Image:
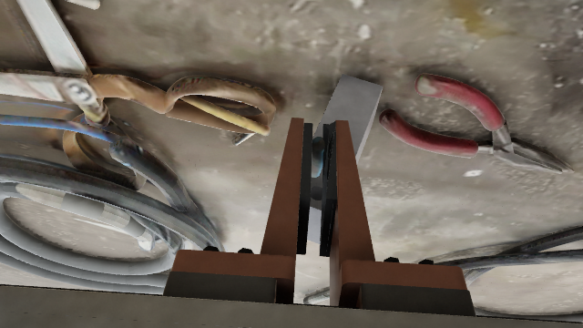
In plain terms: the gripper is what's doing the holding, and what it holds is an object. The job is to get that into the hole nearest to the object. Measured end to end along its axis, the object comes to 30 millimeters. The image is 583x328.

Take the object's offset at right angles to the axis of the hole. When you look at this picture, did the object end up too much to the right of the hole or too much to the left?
left
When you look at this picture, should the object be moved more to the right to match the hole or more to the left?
right
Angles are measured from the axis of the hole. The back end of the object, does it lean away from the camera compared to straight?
No
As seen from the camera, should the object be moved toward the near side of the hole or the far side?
near
